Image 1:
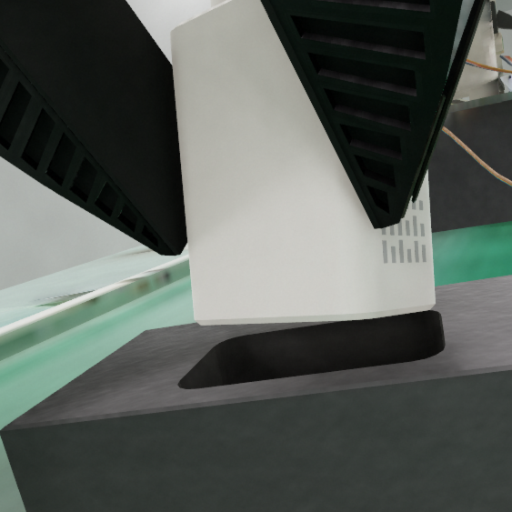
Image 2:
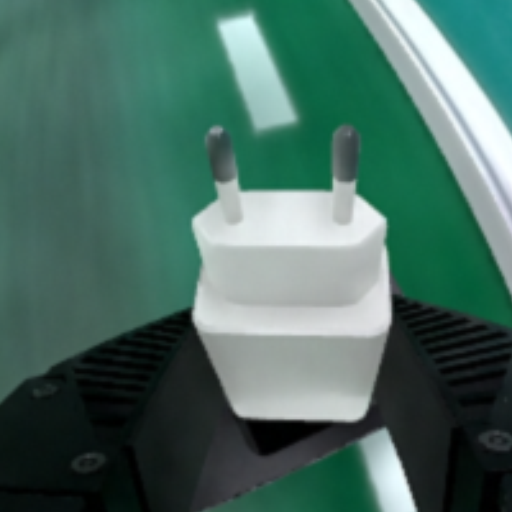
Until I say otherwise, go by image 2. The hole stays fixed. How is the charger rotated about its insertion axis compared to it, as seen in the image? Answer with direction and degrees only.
clockwise 28 degrees

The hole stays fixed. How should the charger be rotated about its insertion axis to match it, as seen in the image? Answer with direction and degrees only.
counterclockwise 28 degrees

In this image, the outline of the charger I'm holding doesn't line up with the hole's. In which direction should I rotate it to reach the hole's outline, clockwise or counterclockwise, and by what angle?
Counterclockwise, 28°.

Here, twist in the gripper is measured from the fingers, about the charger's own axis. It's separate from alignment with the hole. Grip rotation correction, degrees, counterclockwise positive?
+5°

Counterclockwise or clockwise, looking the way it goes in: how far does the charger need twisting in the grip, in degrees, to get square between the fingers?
counterclockwise, 5 degrees

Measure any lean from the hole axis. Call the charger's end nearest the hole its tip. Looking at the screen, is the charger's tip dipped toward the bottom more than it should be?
Yes

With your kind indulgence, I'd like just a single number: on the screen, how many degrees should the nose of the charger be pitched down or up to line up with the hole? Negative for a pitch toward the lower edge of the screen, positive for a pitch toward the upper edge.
+12°
